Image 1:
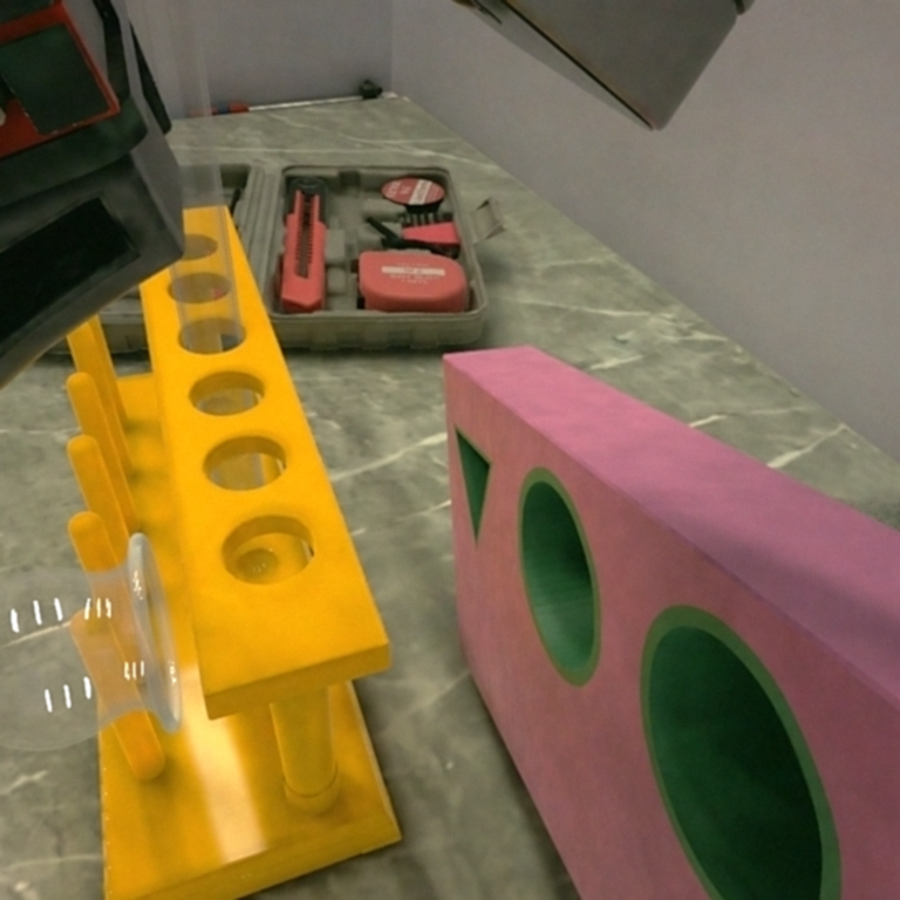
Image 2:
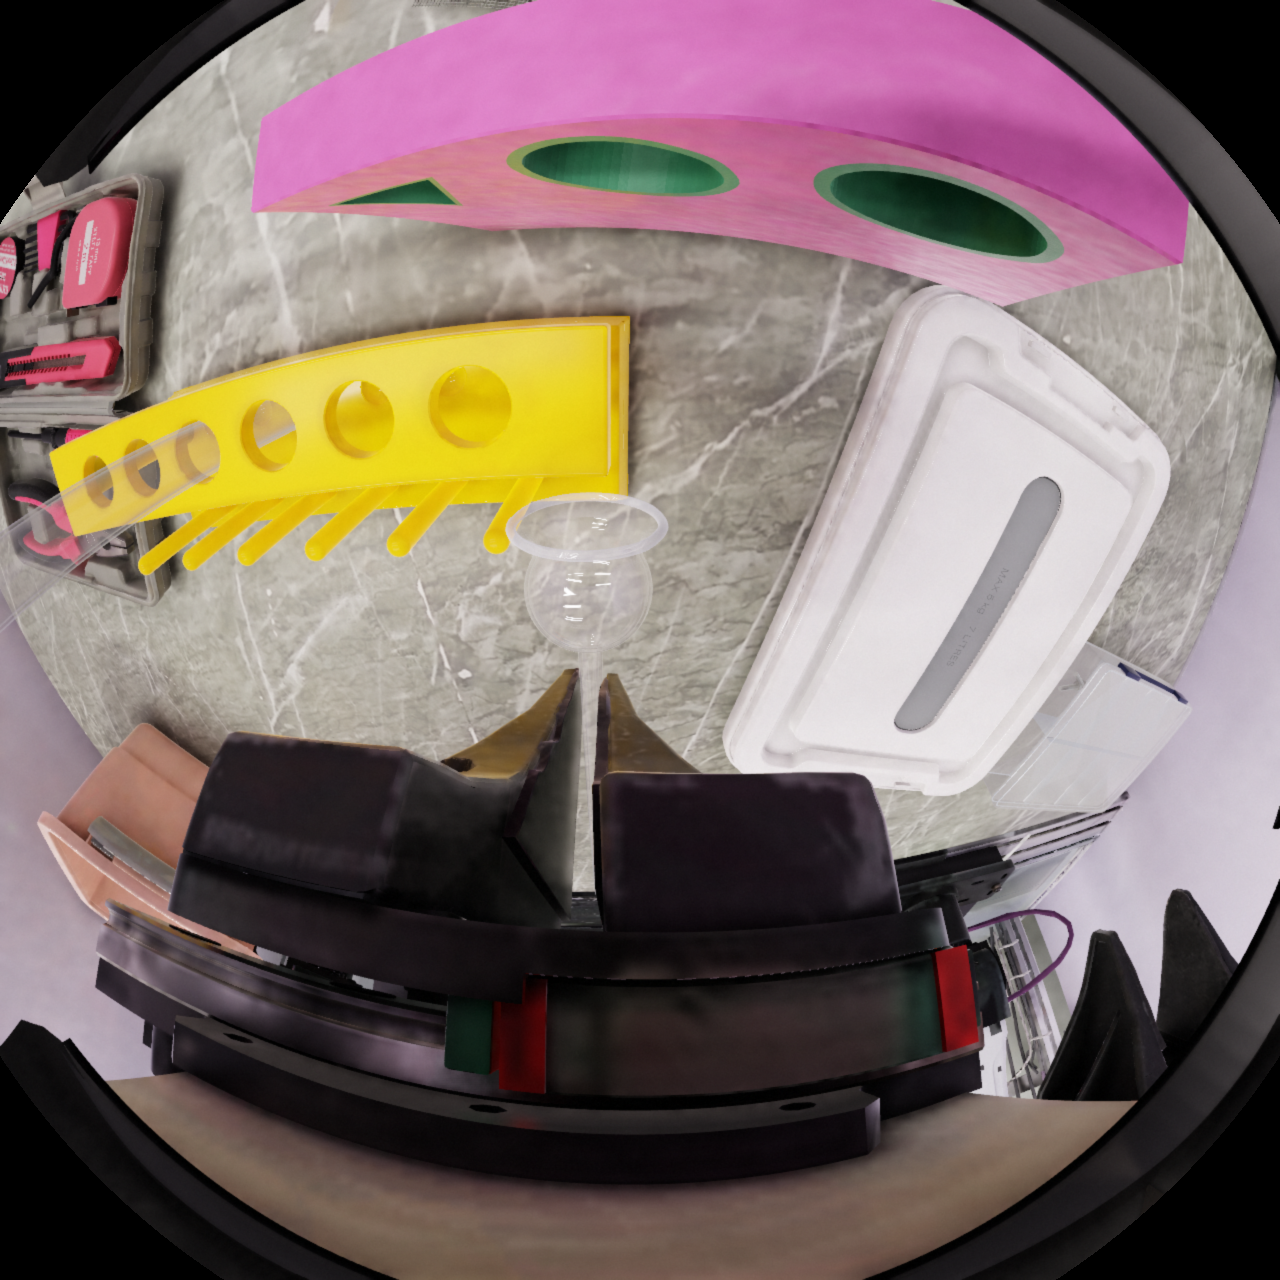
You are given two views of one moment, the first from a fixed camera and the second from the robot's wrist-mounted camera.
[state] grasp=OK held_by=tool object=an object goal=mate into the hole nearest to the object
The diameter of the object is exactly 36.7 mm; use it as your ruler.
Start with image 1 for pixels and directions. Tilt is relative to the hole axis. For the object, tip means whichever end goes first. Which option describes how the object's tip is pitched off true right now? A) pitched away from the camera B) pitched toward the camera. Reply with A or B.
A
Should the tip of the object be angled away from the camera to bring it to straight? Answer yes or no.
no
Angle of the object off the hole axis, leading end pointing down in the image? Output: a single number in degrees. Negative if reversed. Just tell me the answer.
-4
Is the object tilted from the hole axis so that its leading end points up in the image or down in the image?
up
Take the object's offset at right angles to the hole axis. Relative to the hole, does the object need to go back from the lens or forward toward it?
Back from the lens, 5 mm.
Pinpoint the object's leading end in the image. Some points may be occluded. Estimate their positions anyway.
(162, 629)
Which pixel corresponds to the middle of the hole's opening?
(554, 574)
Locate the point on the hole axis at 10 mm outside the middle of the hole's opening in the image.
(509, 582)
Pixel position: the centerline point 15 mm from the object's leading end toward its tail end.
(74, 650)
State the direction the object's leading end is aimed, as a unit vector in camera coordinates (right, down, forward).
[0.94, -0.19, 0.29]
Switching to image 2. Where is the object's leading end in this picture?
(587, 518)
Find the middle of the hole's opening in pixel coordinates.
(623, 170)
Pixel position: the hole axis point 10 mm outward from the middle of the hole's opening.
(617, 212)
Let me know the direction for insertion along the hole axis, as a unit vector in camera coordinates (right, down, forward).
[0.12, -0.81, -0.58]
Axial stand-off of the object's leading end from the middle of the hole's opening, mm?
78 mm
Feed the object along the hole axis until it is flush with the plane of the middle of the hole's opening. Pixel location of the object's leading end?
(626, 163)
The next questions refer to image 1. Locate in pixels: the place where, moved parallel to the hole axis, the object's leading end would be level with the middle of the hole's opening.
(559, 560)
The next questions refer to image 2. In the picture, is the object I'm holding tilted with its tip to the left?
Yes
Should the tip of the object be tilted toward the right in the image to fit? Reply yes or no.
yes
